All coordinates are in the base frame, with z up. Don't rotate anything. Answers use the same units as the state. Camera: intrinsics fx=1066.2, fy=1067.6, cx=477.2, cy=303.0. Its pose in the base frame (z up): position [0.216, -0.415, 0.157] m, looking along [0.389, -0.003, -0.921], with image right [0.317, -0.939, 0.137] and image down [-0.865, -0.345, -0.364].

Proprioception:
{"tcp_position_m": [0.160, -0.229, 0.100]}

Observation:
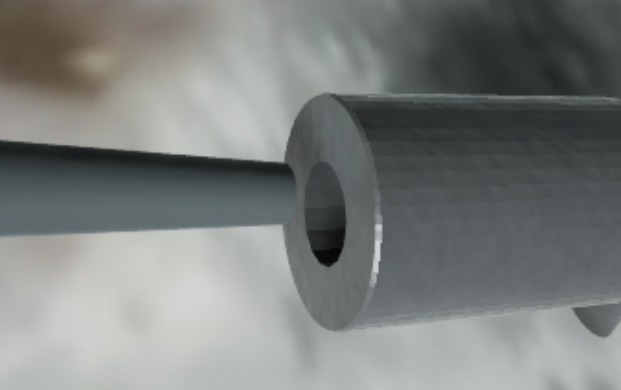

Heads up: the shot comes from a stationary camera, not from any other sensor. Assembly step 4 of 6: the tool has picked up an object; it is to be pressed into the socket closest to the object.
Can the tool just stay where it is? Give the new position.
[0.160, -0.229, 0.100]

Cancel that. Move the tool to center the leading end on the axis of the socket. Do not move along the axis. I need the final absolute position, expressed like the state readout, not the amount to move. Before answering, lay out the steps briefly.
Now at [0.160, -0.229, 0.100]
Move by [-0.002, 0.001, -0.004]
x: 0.160 - 0.002 = 0.158
y: -0.229 + 0.001 = -0.228
z: 0.100 - 0.004 = 0.096
Final answer: [0.158, -0.228, 0.096]
